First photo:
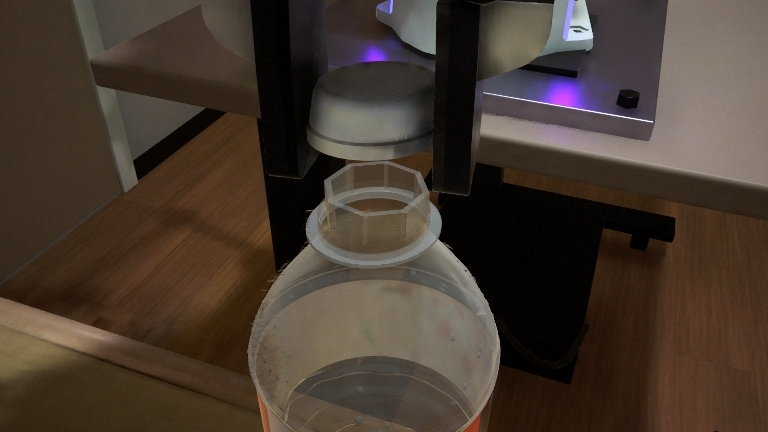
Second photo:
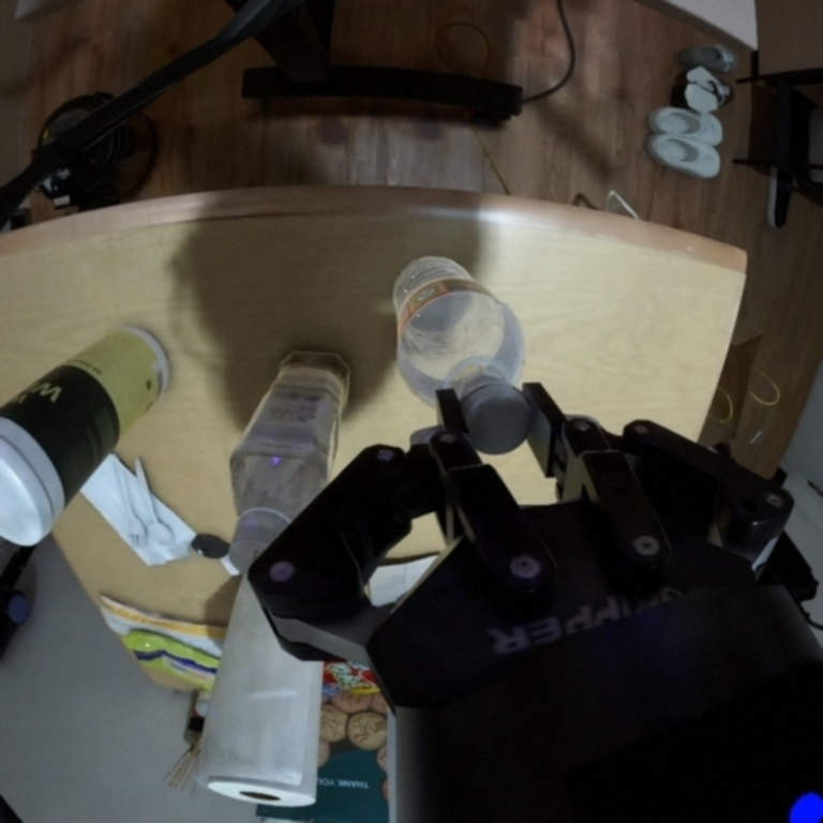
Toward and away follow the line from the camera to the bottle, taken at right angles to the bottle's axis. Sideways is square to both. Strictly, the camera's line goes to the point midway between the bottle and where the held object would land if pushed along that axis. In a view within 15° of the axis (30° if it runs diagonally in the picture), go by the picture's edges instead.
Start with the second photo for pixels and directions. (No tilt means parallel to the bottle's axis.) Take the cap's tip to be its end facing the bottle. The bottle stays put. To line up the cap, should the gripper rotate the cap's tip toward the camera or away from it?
Rotate the tip 4° toward the camera.
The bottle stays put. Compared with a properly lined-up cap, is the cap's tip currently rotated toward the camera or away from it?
The tip is rotated 4° away from the camera.
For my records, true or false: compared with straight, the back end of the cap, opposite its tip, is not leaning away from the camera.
True
